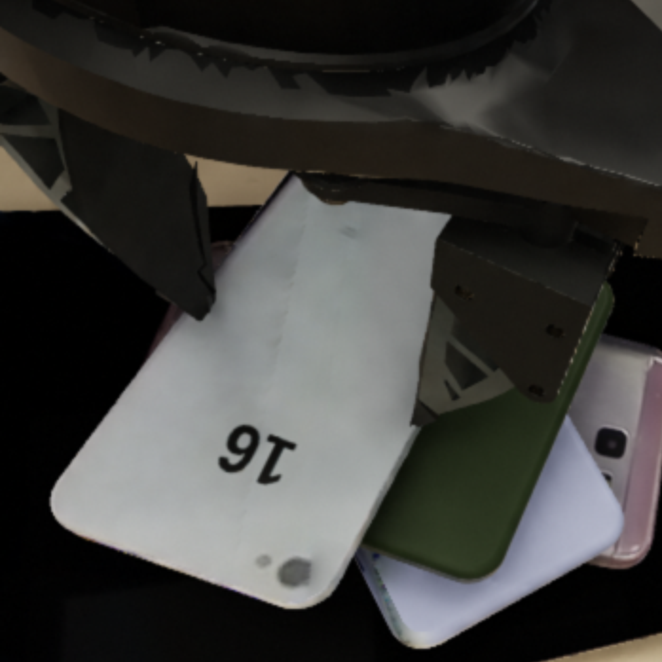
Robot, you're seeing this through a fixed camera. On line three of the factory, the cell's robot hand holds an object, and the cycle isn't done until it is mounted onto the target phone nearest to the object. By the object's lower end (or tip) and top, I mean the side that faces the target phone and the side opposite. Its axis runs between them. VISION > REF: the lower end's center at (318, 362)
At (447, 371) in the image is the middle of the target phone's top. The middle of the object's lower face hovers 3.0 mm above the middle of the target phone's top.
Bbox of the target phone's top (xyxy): [222, 189, 621, 585]
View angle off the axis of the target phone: 24°
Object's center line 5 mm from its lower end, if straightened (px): (316, 353)
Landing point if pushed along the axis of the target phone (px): (319, 367)

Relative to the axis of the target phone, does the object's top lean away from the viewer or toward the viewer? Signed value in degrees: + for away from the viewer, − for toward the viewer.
-1

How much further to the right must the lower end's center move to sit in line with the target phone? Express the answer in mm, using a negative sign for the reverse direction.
30

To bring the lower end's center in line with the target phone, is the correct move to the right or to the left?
Right
